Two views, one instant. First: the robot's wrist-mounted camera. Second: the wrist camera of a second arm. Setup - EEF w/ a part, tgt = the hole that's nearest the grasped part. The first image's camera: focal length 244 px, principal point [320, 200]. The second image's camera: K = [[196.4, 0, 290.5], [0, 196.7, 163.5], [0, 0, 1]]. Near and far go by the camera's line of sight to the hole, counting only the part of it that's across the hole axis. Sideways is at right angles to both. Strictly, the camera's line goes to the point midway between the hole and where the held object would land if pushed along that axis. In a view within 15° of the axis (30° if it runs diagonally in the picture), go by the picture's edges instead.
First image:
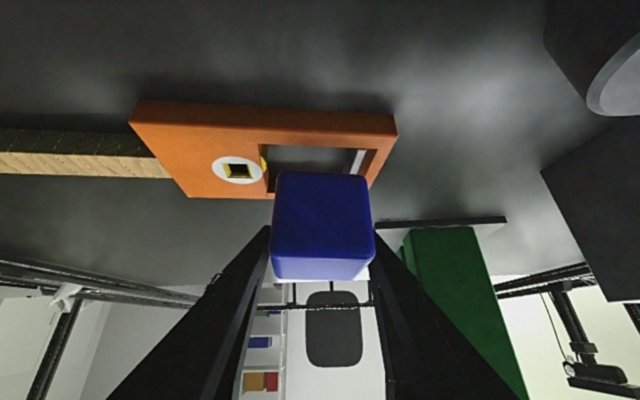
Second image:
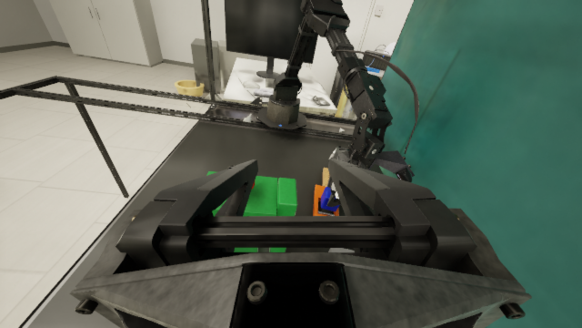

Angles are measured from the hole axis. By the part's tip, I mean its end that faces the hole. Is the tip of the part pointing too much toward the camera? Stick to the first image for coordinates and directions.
No
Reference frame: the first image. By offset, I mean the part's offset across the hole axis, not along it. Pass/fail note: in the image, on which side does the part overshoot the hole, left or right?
Right
